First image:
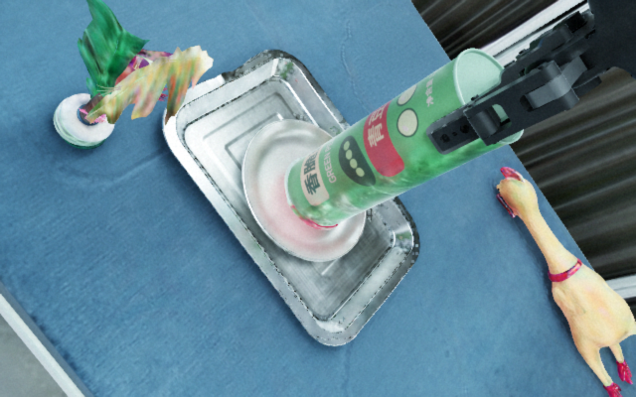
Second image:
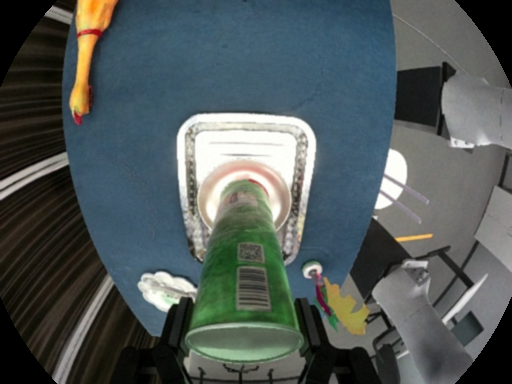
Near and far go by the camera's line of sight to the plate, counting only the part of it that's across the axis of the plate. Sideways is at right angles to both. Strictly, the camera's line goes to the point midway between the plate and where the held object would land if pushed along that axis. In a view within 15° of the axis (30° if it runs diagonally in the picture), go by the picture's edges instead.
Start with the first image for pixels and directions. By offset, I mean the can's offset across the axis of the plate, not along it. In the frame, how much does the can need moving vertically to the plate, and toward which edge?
7.6 mm, toward the top edge

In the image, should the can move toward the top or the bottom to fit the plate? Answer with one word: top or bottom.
top

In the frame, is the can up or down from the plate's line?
It's down from the line in the frame.
